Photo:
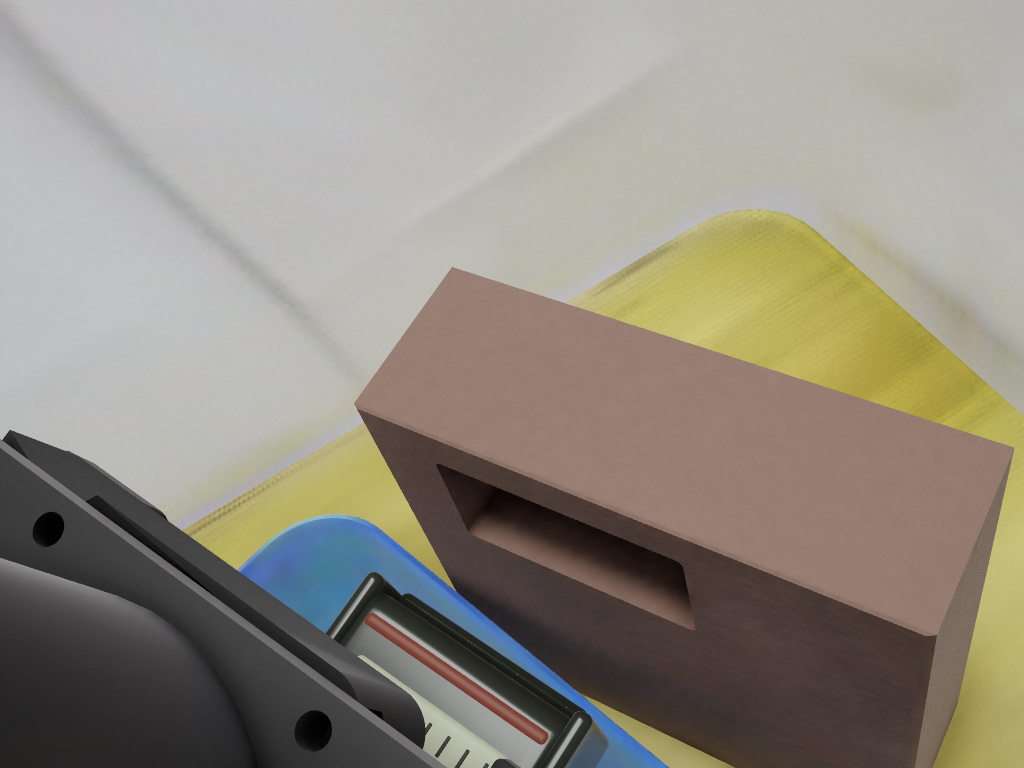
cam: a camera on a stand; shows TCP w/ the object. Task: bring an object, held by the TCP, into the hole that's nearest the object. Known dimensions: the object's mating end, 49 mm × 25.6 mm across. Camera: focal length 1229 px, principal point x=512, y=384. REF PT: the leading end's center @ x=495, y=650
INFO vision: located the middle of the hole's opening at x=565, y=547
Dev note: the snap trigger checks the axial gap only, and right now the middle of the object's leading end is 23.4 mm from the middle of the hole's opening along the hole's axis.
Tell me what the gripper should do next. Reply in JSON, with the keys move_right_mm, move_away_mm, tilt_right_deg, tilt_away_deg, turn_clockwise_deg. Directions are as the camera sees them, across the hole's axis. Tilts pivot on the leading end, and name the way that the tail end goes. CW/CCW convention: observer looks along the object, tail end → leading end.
{"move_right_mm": 1.4, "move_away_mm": -1.9, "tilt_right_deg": 3, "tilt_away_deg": -10, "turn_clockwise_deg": -6}

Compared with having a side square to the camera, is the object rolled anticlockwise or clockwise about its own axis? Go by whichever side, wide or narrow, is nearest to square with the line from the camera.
anticlockwise

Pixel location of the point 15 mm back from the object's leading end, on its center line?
x=448, y=720

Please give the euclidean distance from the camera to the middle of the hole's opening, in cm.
23.4 cm

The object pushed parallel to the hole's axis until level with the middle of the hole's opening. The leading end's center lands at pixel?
x=557, y=546

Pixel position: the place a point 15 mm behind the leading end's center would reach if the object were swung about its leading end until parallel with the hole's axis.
x=453, y=722
